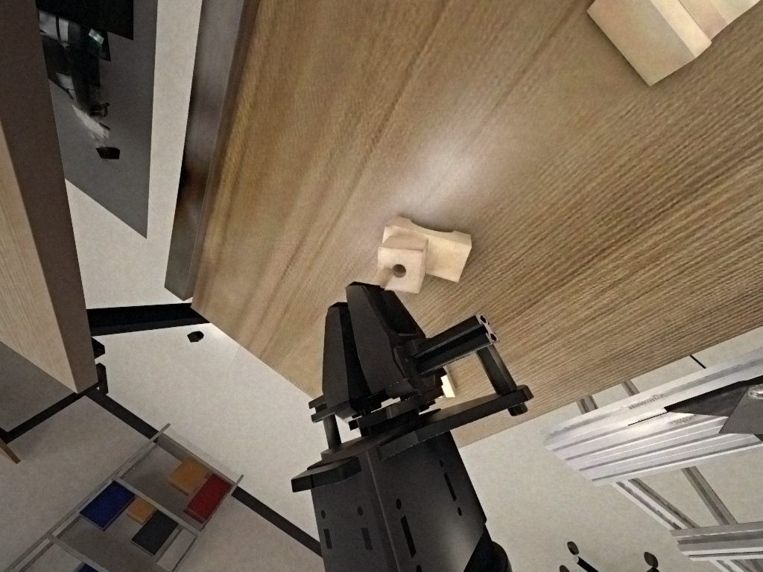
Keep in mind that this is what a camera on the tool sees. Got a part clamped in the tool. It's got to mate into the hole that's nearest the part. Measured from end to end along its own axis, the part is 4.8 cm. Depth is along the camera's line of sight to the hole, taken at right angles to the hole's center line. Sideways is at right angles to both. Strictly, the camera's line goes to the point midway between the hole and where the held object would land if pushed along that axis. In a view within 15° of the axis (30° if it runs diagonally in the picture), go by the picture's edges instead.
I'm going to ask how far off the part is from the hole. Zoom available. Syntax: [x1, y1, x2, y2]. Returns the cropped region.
[340, 220, 440, 320]
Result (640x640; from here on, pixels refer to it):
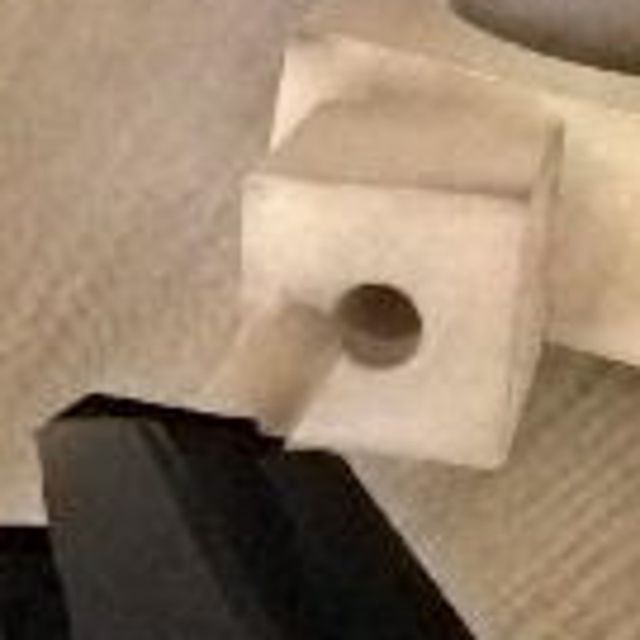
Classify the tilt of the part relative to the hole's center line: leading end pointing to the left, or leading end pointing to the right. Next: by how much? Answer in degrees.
right, 1°
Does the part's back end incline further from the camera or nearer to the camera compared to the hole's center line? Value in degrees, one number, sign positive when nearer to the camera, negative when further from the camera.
1
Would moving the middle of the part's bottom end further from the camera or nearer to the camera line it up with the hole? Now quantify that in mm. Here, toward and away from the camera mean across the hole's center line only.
nearer, 4.9 mm
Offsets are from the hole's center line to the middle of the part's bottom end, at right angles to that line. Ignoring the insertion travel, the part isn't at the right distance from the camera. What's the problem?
It's too far from the camera.
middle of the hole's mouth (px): [376, 328]
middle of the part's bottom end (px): [298, 341]
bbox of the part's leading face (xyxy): [256, 299, 342, 382]
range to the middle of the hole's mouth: 15.8 cm
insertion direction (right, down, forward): [0.29, -0.45, 0.85]
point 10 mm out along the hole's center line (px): [352, 368]
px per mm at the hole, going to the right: 9.8
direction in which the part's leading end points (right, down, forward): [0.29, -0.43, 0.85]
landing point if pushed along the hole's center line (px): [304, 333]
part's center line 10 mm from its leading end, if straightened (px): [271, 383]
